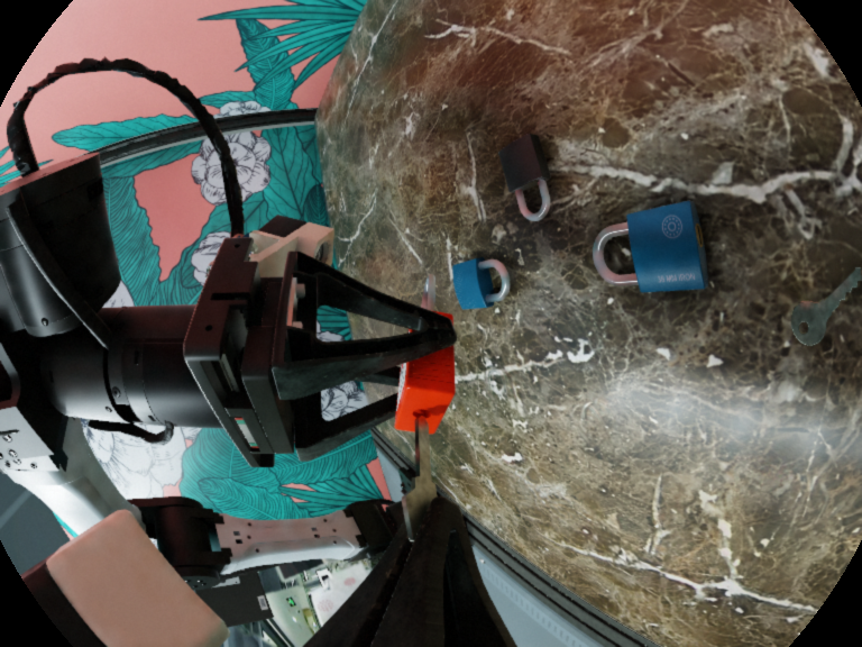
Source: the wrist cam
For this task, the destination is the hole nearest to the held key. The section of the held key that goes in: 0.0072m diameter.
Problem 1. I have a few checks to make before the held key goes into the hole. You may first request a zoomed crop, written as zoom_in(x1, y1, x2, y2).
zoom_in(380, 360, 500, 480)
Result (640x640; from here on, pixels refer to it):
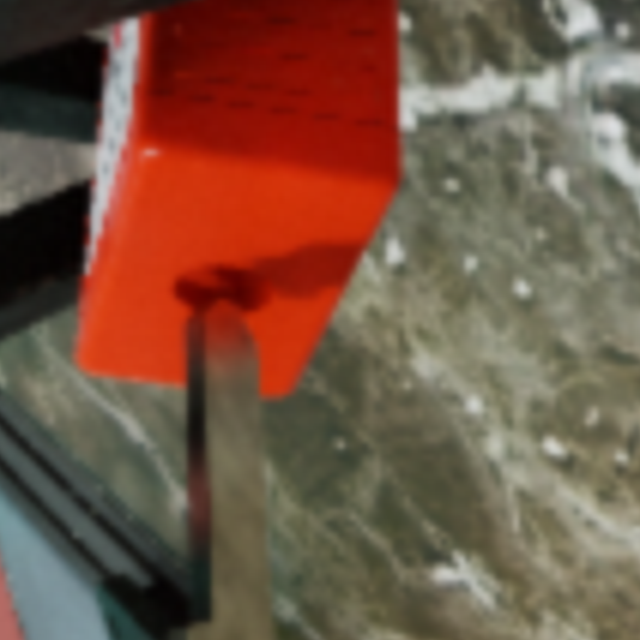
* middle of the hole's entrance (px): (223, 290)
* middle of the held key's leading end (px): (220, 304)
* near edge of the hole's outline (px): (224, 264)
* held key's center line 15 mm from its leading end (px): (226, 471)
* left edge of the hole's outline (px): (171, 287)
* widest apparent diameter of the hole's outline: 103 px
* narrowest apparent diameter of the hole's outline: 49 px
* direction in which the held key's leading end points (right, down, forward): [-0.05, -0.69, 0.72]
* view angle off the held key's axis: 60 degrees
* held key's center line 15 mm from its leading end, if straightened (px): (212, 472)
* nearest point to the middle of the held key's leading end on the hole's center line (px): (222, 307)
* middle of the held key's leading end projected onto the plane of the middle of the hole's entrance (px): (221, 288)
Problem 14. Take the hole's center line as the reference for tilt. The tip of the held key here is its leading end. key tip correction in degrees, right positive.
4
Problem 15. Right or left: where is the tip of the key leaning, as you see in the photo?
left
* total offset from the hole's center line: 0.4 mm
